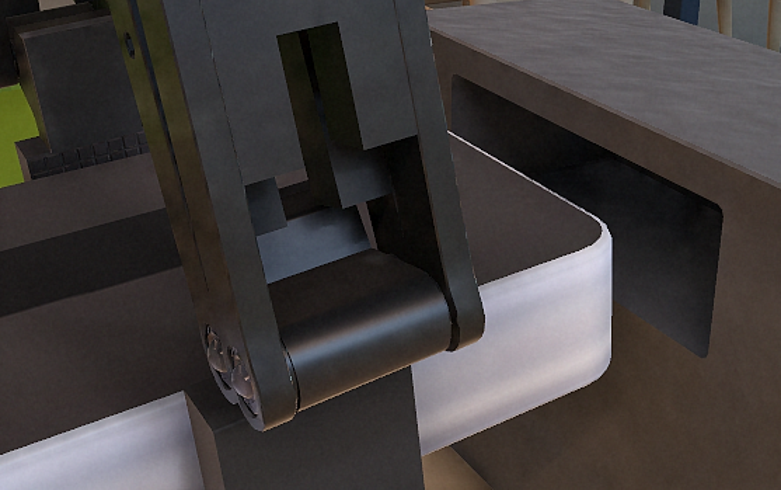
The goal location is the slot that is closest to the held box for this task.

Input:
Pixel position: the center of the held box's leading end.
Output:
(495, 212)
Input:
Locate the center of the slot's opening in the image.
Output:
(562, 197)
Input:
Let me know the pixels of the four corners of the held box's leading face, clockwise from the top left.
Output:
(396, 97), (621, 227), (621, 358), (405, 202)
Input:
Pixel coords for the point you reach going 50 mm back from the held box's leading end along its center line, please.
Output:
(114, 333)
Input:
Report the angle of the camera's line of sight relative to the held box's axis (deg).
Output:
62°
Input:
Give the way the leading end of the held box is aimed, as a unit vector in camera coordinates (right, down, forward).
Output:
[0.82, -0.24, 0.51]
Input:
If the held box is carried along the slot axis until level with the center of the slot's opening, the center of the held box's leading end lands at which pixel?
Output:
(562, 198)
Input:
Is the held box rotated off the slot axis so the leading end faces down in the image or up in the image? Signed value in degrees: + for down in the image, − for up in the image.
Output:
-4
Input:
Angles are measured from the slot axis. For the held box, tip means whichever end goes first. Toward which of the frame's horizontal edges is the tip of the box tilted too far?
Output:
Toward the top edge
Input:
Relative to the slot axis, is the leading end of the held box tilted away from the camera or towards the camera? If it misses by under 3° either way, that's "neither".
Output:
neither
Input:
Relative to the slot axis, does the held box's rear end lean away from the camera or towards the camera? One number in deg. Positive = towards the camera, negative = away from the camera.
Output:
-2
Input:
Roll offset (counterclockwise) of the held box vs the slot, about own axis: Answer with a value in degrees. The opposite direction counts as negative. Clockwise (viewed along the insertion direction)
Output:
0
